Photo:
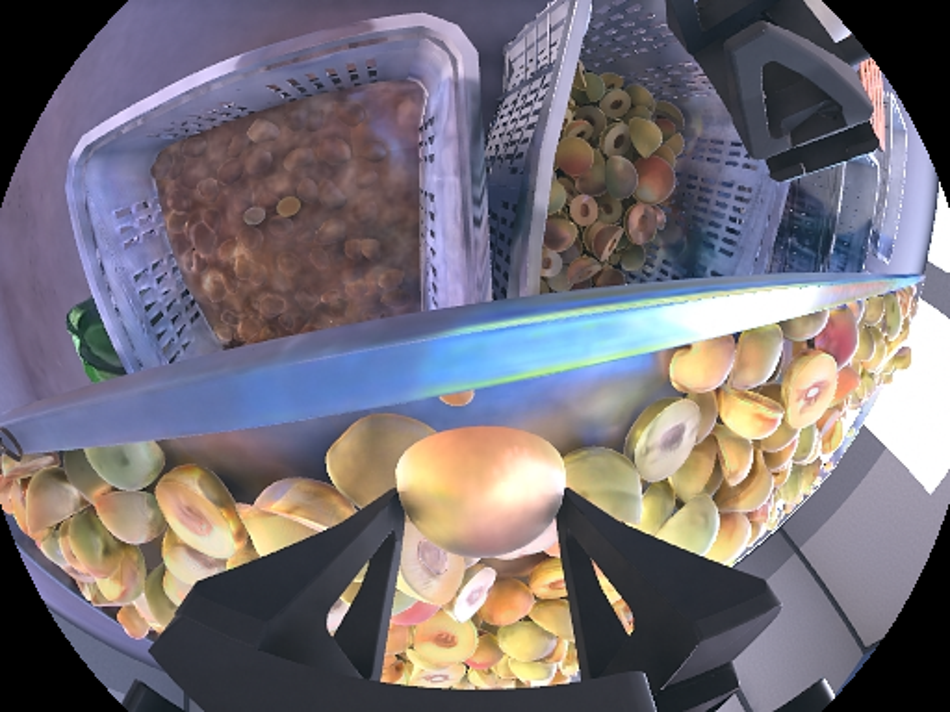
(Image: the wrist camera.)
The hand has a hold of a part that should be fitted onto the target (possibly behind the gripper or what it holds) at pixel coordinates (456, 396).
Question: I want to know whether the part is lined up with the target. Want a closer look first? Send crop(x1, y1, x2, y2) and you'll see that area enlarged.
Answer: crop(310, 290, 630, 610)
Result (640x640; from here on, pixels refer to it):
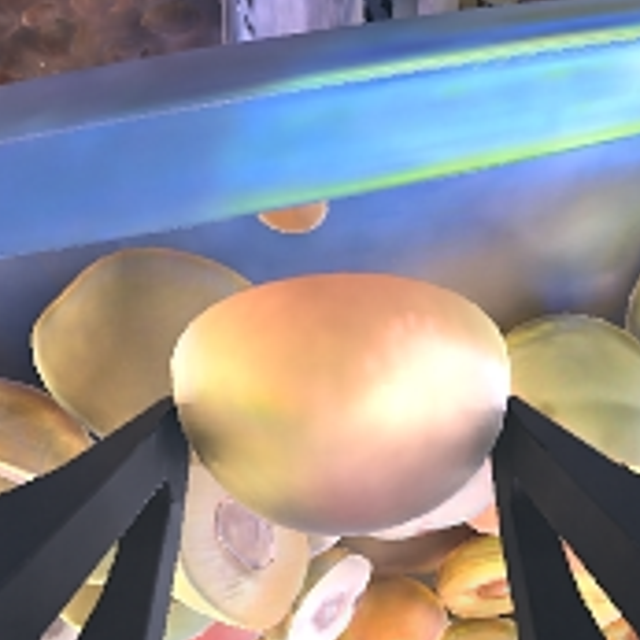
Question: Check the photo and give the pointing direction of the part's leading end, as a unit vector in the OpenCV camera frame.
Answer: [0.00, -0.60, 0.80]
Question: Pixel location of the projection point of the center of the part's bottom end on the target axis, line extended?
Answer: [355, 393]
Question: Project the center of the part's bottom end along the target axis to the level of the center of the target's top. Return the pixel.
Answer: [282, 198]
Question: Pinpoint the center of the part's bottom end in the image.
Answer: [342, 380]
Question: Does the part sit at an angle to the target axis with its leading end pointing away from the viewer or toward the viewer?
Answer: Toward
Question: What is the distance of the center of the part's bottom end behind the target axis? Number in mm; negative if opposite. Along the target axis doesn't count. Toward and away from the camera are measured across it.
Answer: -4.9
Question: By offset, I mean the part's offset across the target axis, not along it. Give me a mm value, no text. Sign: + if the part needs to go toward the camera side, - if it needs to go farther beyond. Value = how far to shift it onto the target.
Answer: -4.9
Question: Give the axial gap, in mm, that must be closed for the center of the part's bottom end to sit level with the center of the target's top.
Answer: 52.3 mm
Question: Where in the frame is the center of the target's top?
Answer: [293, 213]
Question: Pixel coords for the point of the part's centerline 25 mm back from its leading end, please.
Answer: [344, 519]
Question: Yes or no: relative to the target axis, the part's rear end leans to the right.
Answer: No
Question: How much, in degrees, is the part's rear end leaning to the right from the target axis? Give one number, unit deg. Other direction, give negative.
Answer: -15
